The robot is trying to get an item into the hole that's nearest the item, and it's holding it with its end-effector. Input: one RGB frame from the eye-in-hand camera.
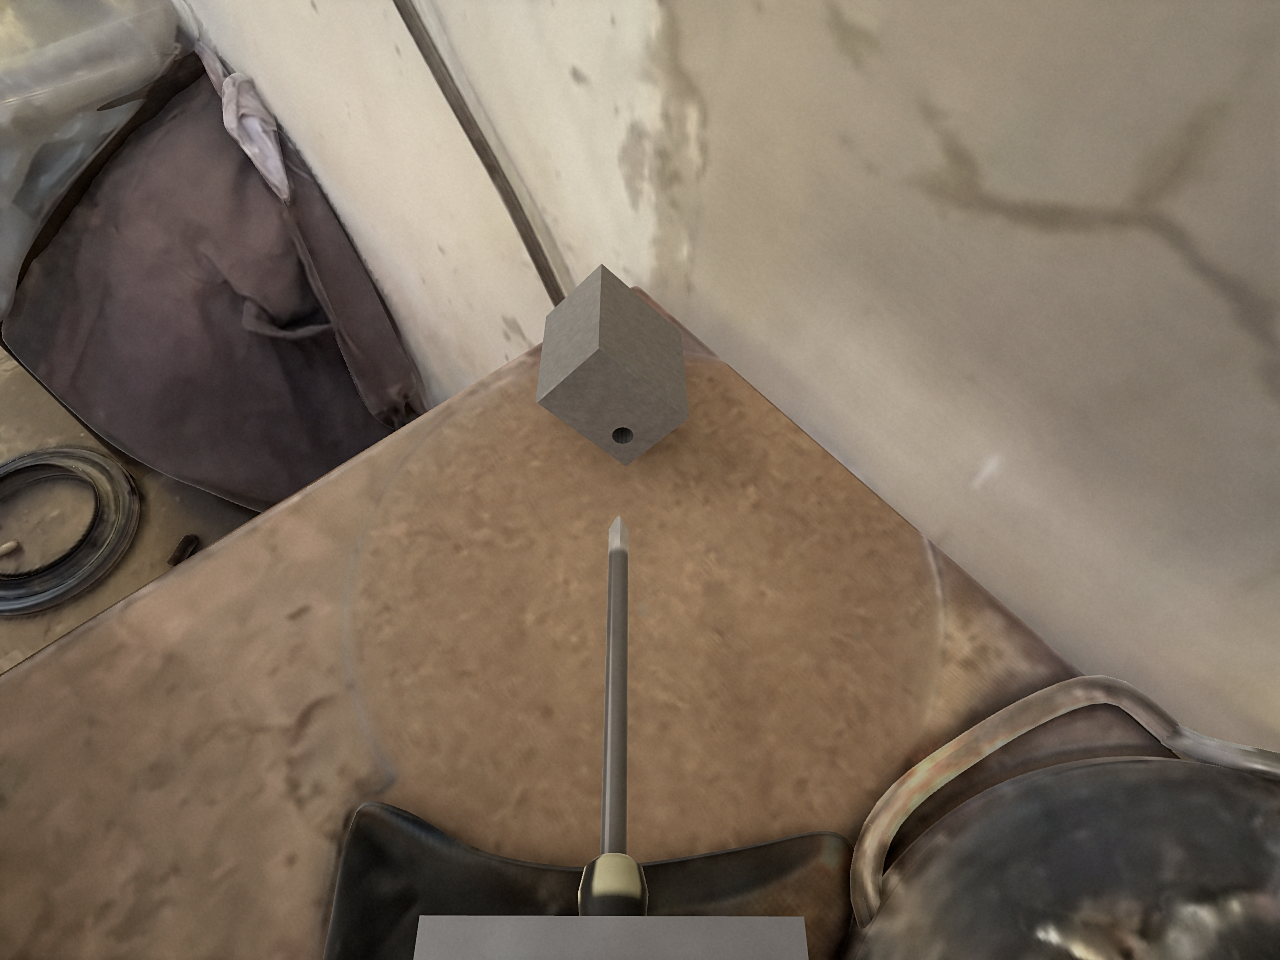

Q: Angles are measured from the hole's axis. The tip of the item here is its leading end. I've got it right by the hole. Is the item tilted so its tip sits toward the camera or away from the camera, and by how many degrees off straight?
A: Tip toward the camera, 2°
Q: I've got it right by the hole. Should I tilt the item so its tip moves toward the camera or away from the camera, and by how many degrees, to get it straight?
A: Tip away from the camera, 2°
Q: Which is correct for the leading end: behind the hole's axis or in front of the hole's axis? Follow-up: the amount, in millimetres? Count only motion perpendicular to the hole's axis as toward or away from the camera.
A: behind, 1.7 mm
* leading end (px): (618, 517)
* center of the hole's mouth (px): (622, 435)
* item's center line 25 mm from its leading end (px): (617, 589)
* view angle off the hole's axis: 40°
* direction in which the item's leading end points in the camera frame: [-0.01, -0.71, 0.71]
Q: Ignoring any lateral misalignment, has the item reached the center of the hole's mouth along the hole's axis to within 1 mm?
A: no
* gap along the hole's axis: 32.6 mm
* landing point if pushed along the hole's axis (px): (619, 440)
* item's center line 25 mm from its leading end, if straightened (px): (618, 587)
